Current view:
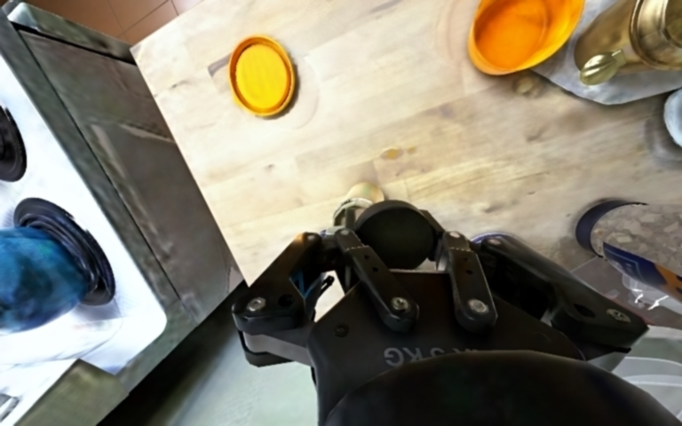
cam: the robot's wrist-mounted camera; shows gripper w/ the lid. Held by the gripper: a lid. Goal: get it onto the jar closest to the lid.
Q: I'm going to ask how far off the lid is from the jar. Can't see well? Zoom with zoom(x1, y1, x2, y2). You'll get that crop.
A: zoom(300, 80, 520, 300)
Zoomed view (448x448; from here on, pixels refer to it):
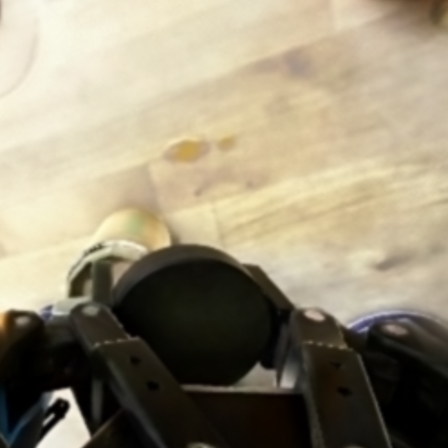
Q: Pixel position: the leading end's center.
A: [182, 314]
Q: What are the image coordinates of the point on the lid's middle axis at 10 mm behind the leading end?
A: [187, 329]
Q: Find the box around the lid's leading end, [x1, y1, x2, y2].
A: [107, 243, 259, 375]
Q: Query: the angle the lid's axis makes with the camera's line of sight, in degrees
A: 30
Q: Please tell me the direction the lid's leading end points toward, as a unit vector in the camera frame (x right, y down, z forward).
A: [0.04, -0.38, 0.92]
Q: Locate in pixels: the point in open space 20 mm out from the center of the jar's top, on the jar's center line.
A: [109, 323]
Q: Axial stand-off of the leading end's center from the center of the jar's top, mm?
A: 29.2 mm
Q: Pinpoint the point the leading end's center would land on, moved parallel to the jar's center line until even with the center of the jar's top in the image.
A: [180, 284]
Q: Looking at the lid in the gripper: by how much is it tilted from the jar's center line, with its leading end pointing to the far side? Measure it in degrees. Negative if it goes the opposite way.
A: -4
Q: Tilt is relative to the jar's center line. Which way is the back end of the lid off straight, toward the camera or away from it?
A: Away from the camera, by 4°.
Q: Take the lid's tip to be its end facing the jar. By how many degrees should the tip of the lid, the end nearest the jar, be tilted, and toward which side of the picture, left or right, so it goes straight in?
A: 9° to the right
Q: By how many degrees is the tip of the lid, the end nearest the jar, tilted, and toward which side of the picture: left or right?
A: 9° to the left
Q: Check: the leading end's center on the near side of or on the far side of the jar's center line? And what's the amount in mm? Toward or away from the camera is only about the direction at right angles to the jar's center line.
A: 11.9 mm to the near side
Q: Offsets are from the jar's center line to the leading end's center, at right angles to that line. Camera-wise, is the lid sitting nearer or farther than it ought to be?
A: nearer
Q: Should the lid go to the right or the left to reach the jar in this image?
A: The left
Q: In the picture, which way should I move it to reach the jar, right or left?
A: left
